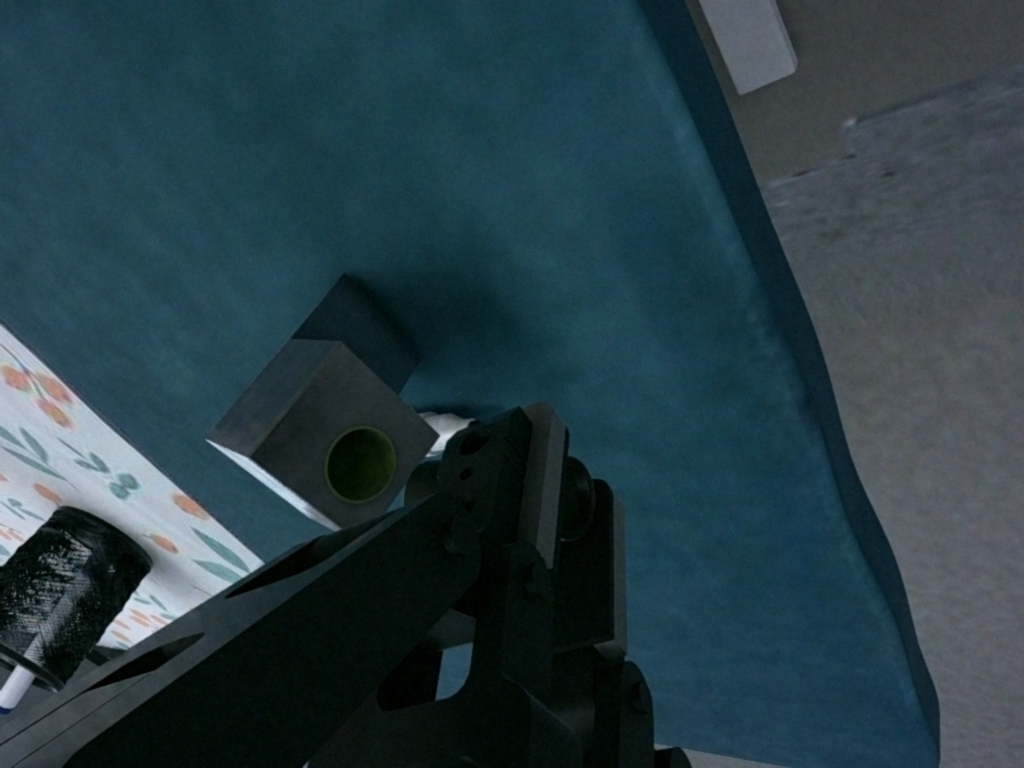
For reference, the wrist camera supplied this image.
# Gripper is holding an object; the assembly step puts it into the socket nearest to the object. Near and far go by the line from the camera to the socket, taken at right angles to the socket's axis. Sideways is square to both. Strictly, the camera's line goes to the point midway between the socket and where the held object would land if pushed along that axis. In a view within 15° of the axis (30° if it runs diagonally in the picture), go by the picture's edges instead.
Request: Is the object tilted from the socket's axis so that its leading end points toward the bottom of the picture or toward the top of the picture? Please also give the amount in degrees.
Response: Down, 13 degrees
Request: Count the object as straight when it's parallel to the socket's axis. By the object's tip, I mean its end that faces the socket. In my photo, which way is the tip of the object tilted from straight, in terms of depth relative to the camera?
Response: Toward the camera
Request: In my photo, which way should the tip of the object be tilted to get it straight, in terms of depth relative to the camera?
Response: Away from the camera
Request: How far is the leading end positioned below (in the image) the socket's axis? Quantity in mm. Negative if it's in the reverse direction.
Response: 2.0
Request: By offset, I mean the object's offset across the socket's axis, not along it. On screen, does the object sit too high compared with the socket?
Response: No
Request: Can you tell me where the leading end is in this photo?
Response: (432, 498)
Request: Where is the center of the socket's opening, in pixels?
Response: (361, 464)
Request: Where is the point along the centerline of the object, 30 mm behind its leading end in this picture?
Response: (534, 497)
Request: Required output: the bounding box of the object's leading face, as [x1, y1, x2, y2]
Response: [402, 460, 460, 537]
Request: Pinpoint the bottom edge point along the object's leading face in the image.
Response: (424, 536)
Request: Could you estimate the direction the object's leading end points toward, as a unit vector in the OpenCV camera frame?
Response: [-0.75, 0.11, 0.66]
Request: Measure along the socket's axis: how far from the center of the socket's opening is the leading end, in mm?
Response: 36.1 mm
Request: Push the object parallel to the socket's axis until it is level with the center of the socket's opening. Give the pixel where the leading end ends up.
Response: (360, 472)
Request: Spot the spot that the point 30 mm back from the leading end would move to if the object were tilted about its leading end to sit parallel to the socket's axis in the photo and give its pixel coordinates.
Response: (515, 528)
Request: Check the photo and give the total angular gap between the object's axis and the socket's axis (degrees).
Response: 14 degrees
